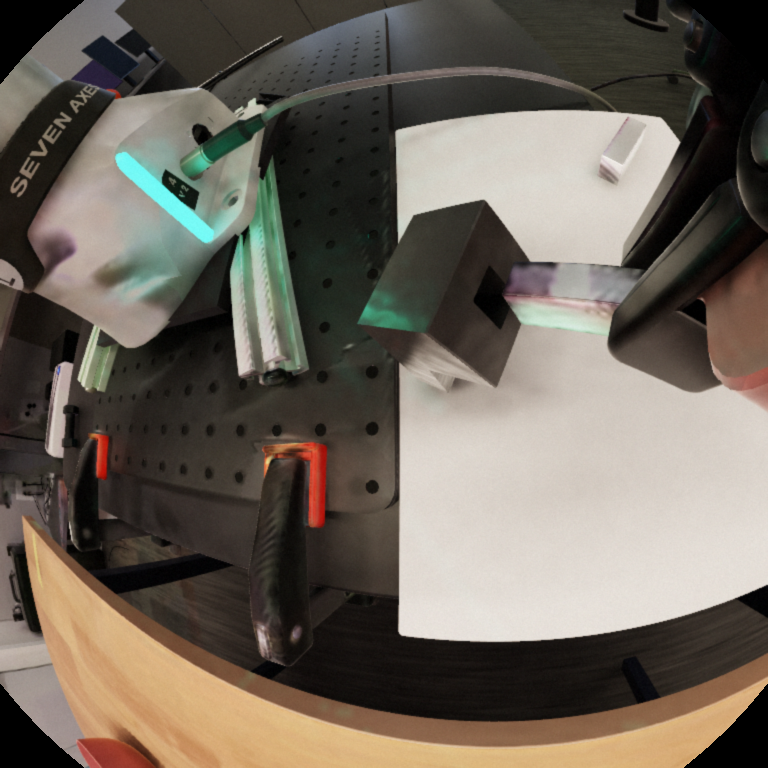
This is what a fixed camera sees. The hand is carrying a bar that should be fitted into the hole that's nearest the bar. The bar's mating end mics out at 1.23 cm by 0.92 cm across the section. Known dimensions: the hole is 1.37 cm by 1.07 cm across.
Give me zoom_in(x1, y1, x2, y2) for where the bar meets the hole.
zoom_in(390, 130, 690, 430)
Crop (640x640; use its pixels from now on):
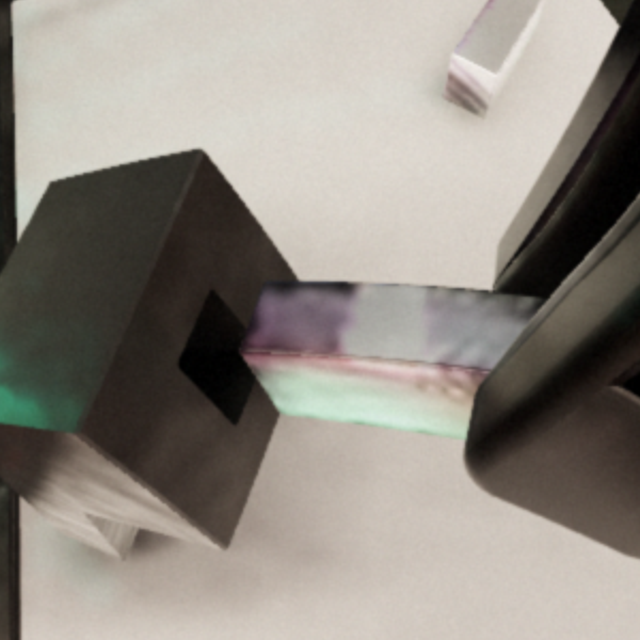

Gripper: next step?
Tilt the bar's rear end 6° toward the viewer, pivoting on its leading end. Shift the bar 1.4 mm toward the bottom of the picture and 3.7 mm away from the viewer. Then guide it straight in.

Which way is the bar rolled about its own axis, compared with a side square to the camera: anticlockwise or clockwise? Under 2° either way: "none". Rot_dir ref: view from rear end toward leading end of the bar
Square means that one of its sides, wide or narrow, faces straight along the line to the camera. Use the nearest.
Clockwise

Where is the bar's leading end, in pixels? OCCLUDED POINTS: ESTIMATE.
(271, 348)

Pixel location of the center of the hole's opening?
(224, 358)

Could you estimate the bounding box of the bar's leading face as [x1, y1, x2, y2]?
[236, 275, 301, 417]

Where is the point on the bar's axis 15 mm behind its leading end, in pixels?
(412, 360)

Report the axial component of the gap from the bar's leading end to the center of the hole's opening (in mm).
8.6

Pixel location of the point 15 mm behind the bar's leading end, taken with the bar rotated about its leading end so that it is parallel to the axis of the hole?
(407, 358)

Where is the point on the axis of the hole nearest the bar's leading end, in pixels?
(289, 363)

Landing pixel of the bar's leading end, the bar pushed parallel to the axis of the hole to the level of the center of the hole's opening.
(205, 345)
